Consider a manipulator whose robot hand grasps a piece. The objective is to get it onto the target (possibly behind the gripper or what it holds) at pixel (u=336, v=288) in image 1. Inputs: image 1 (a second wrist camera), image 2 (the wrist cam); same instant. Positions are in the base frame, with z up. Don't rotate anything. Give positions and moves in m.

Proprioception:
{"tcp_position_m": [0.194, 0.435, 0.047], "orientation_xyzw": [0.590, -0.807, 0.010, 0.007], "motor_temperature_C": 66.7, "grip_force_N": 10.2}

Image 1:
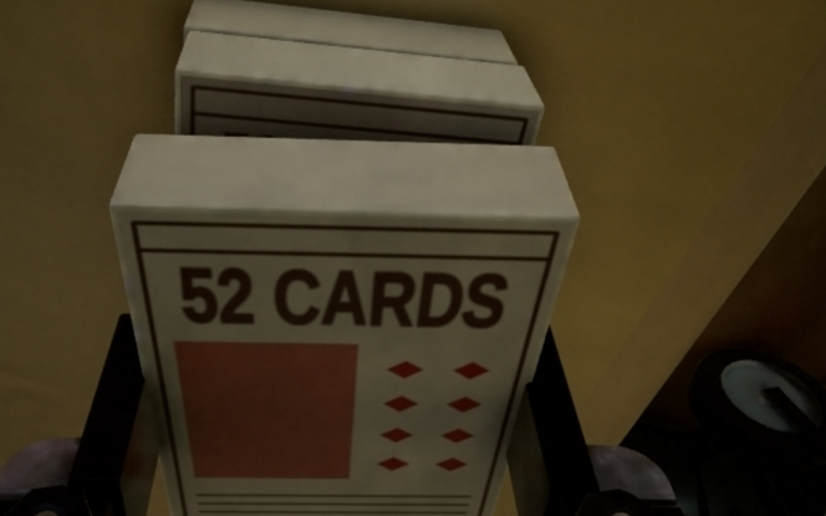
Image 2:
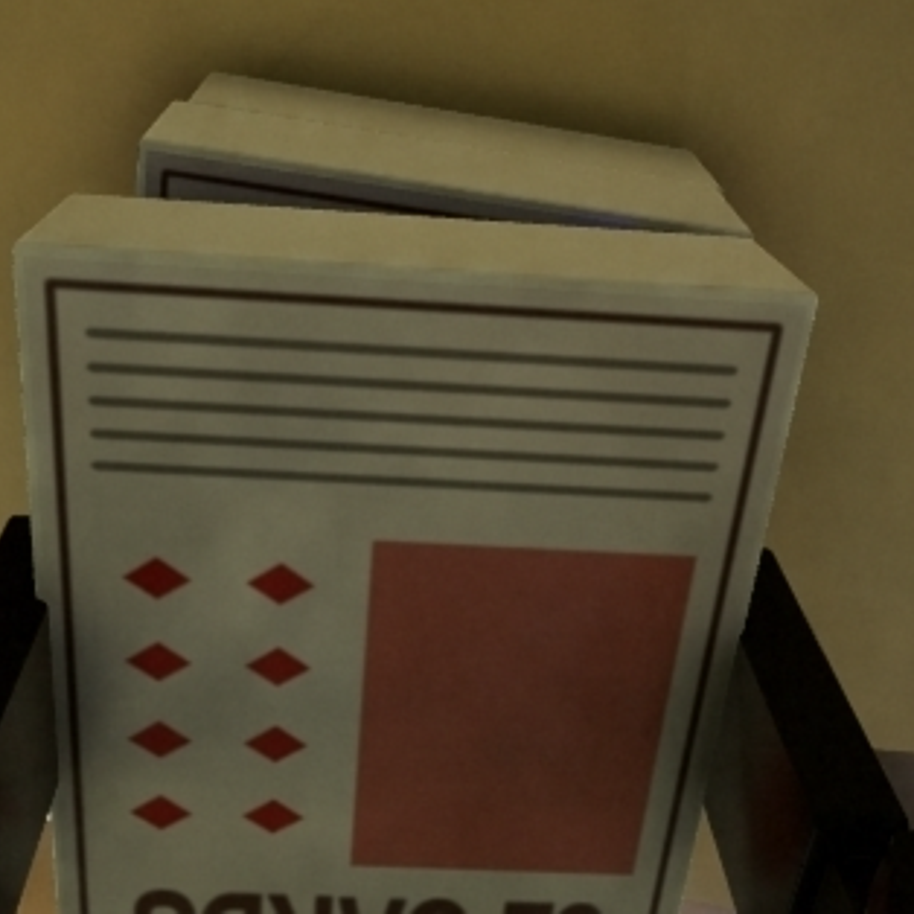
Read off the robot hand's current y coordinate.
0.435
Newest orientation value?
[0.590, -0.807, 0.010, 0.007]
